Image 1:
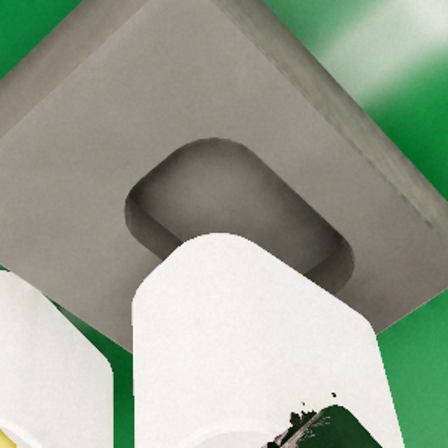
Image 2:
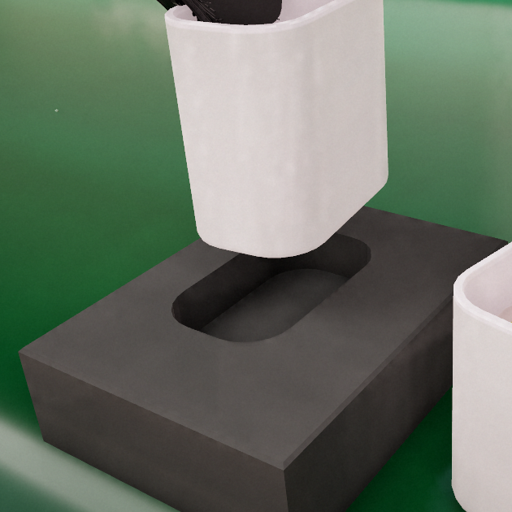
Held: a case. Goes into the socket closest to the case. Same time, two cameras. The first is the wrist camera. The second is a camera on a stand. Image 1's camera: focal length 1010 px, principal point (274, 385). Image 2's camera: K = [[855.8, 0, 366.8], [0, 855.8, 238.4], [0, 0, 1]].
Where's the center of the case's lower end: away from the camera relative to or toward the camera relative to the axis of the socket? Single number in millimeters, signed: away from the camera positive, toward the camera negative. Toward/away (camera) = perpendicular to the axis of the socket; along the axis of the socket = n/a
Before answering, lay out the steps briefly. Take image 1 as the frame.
Image 1: leading end at (257, 323), socket at (243, 240)
Image 2: leading end at (298, 204), socket at (276, 278)
Let g be the gap along the axis, d the offset away from image 1's camera, and s the offset to the right in image 1
s ≈ 0.2 mm
In image 1 it looks 14.6 mm out along the axis: 0.62 g + 0.78 d = 14.6
In image 2 it looks 6.0 mm across the axis (right is positive): 0.97 d - 0.25 s = 6.0
Solving: g = 15.7 mm, d = 6.2 mm
Final answer: 6.2

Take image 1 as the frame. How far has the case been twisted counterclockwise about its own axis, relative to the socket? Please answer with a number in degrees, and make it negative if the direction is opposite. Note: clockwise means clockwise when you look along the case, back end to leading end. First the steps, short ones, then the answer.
Across its leading end, its midline runs from (208, 365) to (309, 277)
Matched to the socket, that would run from (202, 361) to (315, 281)
So it's rolled about 7° counterclockwise
Final answer: 7

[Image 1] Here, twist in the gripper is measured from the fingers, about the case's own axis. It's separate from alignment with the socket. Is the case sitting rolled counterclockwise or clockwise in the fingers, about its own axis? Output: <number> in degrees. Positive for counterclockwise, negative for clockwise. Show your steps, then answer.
Across its leading end, its midline runs from (208, 365) to (309, 277)
Square in the fingers, that would run from (200, 360) to (317, 283)
So it's rolled about 8° counterclockwise
Final answer: 8

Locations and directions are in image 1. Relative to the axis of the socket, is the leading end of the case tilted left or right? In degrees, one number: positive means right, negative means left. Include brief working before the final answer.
Leading end at (257, 323)
20 mm back along its center line: (269, 405)
If it were straight, that would be at (269, 405)
The difference has a component of 0.4 px left
At about 6.1 px/mm, that's 0.4 / 6.1 = 0.1 mm
Its back end leans asin(0.1 / 20) = 0° that way
Final answer: 0
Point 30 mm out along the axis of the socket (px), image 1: (261, 354)
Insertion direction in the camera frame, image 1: [-0.11, -0.72, 0.69]
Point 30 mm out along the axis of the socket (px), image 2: (261, 144)
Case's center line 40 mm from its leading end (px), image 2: (280, 5)
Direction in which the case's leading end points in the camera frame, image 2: [0.04, 0.88, 0.48]
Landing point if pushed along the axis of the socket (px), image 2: (303, 271)
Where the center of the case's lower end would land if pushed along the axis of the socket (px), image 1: (248, 266)

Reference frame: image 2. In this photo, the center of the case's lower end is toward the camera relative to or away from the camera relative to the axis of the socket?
Away

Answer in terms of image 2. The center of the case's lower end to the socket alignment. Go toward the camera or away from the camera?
Toward
